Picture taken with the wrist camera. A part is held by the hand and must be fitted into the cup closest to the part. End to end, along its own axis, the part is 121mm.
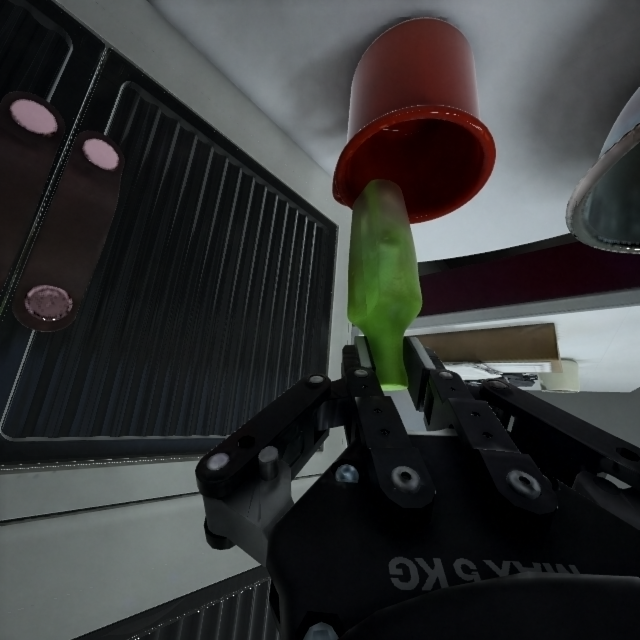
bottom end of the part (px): (376, 197)
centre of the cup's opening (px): (409, 181)
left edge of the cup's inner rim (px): (342, 187)
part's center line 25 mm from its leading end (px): (378, 230)
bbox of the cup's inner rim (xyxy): [341, 118, 487, 222]
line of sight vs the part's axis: 48°
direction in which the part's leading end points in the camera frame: [0.02, -0.94, 0.34]
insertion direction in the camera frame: [0.08, -0.96, 0.28]
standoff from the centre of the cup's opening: 4.2 mm
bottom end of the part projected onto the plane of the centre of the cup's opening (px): (376, 192)
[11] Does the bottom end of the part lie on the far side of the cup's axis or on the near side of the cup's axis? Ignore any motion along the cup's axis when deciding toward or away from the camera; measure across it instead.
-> far side
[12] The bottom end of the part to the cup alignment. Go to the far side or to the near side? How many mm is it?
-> 6.8 mm to the near side
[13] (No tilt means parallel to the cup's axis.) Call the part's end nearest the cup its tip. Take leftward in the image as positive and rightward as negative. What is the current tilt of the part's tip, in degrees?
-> 4°
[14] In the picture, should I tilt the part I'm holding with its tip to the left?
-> No
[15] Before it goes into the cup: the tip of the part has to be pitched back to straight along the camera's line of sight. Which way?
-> Toward the lens
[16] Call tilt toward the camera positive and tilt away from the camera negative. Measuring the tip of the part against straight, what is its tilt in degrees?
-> -3°
